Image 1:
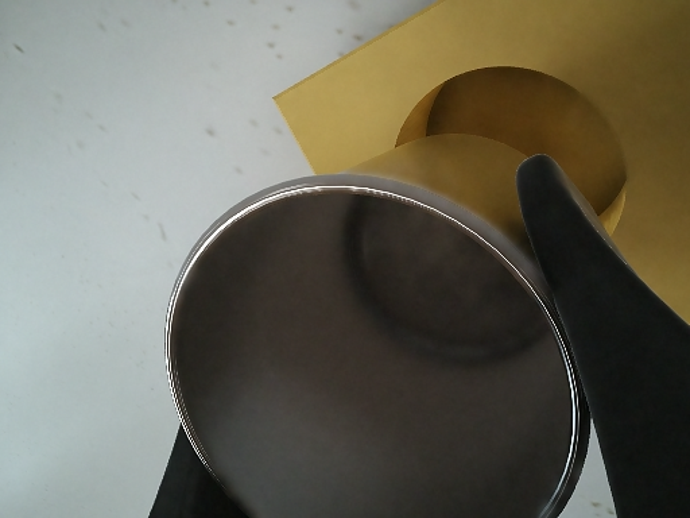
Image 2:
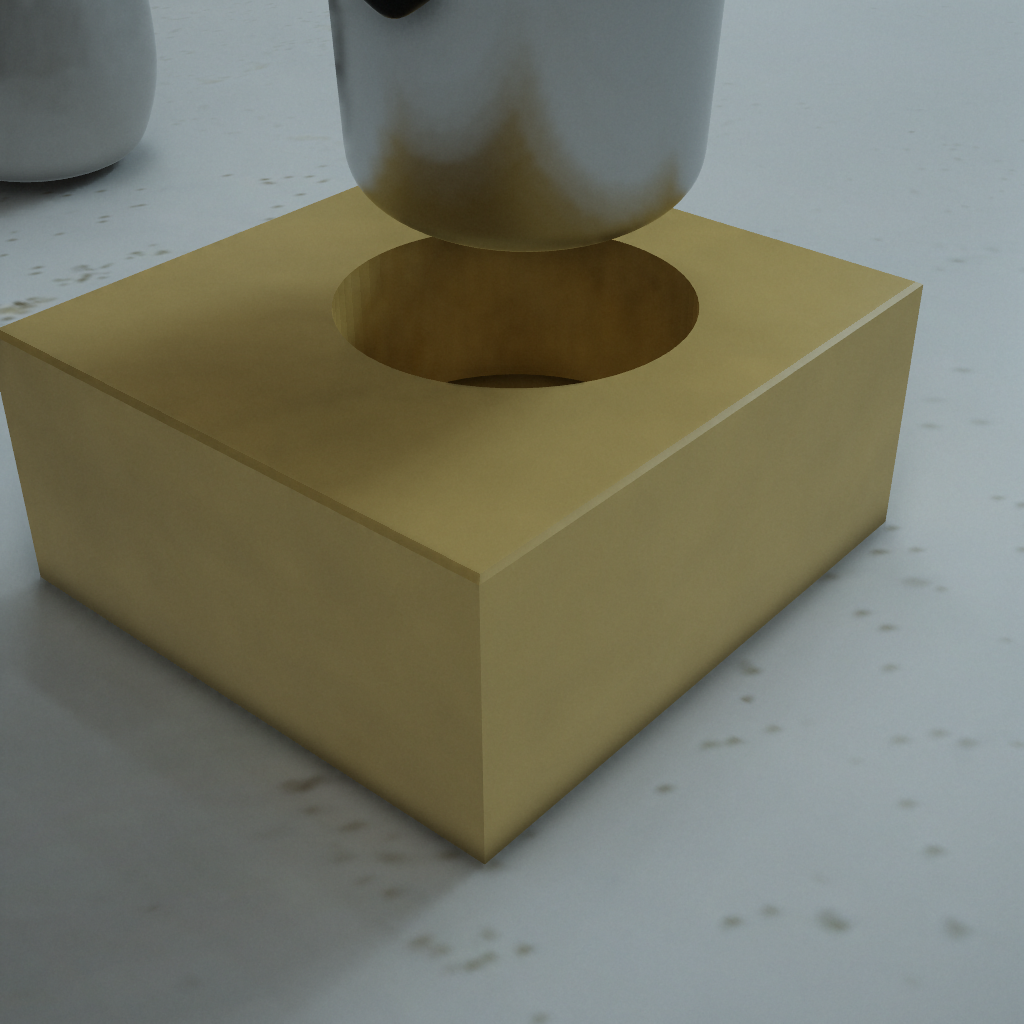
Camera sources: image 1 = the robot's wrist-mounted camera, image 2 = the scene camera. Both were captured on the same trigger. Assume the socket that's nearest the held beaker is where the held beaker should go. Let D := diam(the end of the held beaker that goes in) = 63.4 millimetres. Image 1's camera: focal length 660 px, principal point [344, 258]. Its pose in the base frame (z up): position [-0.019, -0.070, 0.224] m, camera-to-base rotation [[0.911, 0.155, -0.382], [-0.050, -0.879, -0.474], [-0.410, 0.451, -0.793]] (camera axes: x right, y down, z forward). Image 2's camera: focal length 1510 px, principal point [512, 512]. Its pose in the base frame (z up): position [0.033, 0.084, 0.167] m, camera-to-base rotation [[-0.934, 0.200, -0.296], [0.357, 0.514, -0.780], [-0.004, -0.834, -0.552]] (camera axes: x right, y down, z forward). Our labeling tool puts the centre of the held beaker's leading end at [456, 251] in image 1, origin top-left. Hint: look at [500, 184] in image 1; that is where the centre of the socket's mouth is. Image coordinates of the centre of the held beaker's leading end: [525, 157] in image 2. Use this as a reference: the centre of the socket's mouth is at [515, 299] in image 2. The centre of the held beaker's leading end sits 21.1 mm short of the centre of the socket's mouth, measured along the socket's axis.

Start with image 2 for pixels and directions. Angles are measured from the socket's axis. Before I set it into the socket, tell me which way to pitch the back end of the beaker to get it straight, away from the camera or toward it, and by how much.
Away from the camera by 11°
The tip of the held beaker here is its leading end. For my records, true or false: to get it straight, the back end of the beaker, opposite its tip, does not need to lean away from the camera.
False
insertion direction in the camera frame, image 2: [0.00, 0.83, 0.55]
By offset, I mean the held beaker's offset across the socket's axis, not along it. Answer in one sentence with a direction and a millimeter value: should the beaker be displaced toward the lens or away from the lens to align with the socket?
It should be displaced 13.0 mm toward the lens.
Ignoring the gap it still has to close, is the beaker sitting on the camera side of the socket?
No
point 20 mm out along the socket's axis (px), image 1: [483, 213]
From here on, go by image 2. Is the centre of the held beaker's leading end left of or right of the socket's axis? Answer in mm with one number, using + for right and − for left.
1.7
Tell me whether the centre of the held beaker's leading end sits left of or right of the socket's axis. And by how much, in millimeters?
1.7 mm right
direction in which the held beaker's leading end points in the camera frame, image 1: [0.35, -0.29, 0.89]
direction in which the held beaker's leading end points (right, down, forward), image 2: [0.00, 0.71, 0.70]
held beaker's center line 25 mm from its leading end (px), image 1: [434, 282]
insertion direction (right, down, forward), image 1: [0.41, -0.45, 0.79]
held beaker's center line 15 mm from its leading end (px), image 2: [525, 79]
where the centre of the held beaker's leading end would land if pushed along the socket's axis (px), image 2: [524, 269]
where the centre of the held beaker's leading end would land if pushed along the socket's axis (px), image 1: [476, 219]
